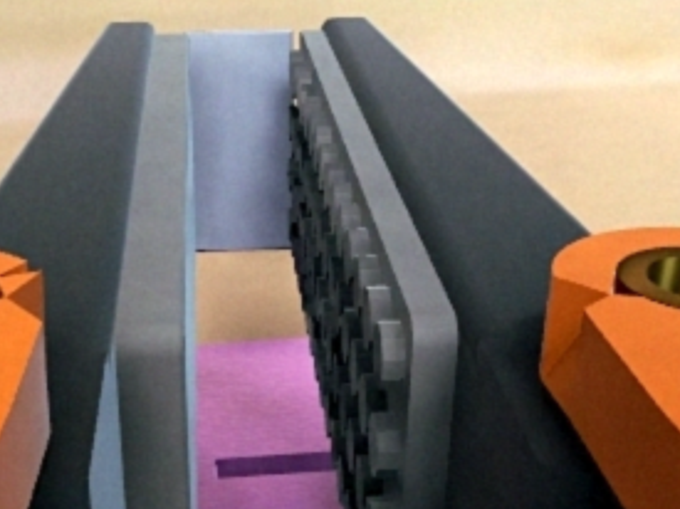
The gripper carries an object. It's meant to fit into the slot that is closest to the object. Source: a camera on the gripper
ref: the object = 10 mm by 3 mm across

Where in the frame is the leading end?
[241, 249]
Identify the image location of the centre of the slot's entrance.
[283, 463]
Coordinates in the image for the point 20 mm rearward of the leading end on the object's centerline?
[237, 31]
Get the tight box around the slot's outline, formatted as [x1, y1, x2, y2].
[213, 449, 355, 478]
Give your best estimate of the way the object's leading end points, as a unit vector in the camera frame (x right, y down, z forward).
[0.02, 0.97, 0.24]
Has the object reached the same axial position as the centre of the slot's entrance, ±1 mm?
no
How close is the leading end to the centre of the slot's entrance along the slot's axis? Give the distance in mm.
20.2 mm
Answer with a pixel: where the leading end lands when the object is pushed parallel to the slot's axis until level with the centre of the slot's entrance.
[256, 450]
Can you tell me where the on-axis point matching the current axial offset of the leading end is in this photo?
[269, 254]
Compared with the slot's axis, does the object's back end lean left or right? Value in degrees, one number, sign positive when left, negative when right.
-3.1
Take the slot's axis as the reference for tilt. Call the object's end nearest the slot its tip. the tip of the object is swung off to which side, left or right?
left
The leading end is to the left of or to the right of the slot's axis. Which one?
left
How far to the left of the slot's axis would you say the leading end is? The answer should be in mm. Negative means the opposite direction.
2.6
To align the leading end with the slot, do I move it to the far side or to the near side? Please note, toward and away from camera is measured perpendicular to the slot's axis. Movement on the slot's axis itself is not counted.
near side
